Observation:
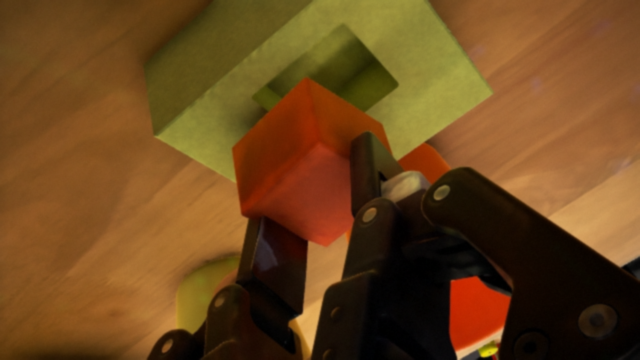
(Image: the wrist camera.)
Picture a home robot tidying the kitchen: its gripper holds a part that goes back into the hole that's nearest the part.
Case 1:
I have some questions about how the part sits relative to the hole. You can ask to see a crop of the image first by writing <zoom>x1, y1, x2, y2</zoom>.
<zoom>150, 0, 460, 310</zoom>
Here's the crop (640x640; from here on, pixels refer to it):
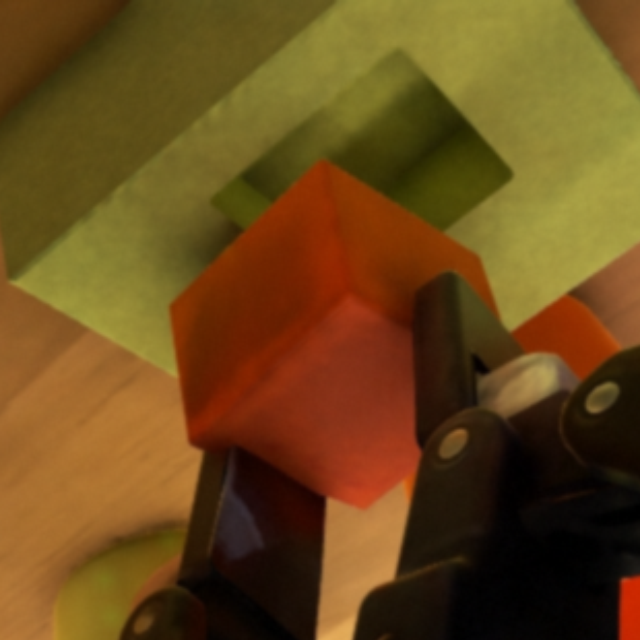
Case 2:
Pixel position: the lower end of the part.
(326, 279)
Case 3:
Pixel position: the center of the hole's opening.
(369, 187)
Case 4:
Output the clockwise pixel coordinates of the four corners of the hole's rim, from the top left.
(204, 201), (397, 43), (520, 175), (345, 305)
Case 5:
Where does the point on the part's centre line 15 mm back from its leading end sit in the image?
(342, 349)
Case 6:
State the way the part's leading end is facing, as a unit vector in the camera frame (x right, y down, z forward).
[-0.18, -0.77, 0.62]
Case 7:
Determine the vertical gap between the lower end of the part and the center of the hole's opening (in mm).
9.6 mm
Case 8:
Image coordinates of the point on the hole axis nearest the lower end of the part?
(386, 227)
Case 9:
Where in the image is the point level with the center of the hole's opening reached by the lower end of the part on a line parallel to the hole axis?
(311, 239)
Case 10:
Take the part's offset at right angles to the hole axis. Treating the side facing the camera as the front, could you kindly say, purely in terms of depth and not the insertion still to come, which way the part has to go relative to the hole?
Toward the front
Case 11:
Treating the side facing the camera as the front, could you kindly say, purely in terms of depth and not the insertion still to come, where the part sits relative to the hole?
Behind it
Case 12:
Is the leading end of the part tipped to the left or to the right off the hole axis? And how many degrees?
right, 6°
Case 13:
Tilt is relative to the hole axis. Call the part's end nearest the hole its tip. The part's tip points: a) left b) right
b
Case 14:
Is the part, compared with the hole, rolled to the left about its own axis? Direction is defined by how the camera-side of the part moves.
yes
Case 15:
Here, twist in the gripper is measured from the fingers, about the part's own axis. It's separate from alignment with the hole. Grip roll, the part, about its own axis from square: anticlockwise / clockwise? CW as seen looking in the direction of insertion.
anticlockwise
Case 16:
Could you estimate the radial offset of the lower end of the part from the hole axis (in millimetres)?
13.2 mm
